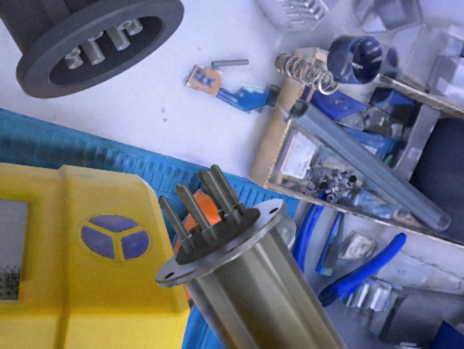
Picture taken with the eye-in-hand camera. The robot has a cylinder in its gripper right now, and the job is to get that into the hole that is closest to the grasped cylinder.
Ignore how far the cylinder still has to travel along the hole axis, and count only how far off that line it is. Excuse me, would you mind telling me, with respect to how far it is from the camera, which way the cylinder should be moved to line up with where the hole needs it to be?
Nearer the camera
